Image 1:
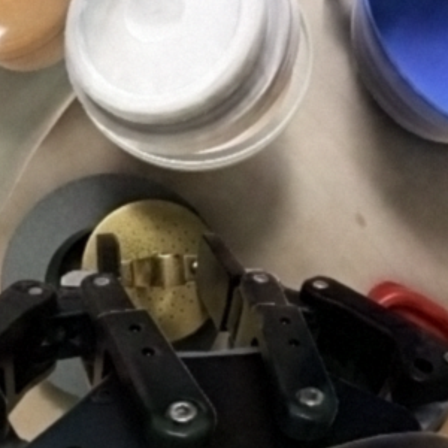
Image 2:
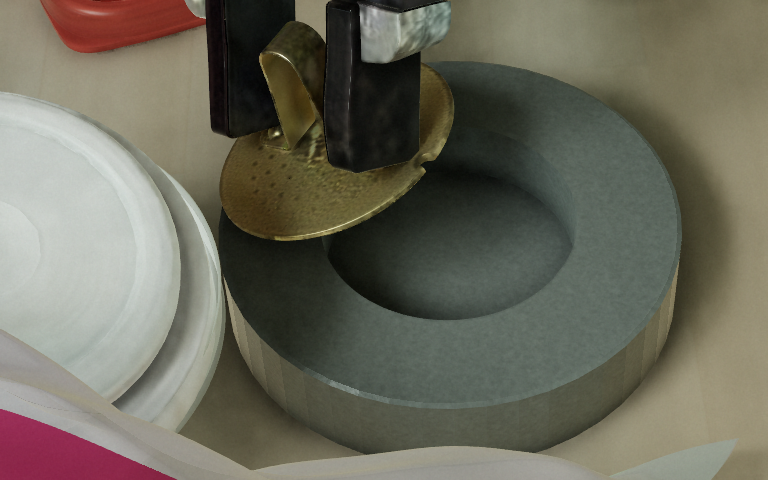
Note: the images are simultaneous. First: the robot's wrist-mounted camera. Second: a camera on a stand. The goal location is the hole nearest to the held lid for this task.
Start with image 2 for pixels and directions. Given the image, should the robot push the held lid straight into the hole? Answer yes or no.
No. Tilt the held lid's back end 20.1° right and 6.9° toward the camera, pivoting on its leading end. Shift the held lid 0.024 m right and 0.009 m toward the camera. Then push it straight in.
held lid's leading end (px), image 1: (153, 272)
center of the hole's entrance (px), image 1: (105, 291)
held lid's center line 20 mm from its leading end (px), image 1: (164, 267)
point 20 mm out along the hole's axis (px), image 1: (93, 296)
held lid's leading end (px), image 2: (337, 150)
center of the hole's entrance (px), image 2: (448, 218)
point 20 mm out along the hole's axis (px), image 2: (446, 159)
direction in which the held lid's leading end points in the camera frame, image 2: [0.39, 0.67, 0.63]
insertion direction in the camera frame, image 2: [0.05, 0.66, 0.75]
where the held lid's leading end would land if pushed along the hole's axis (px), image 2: (342, 197)
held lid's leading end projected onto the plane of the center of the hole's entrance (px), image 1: (159, 269)
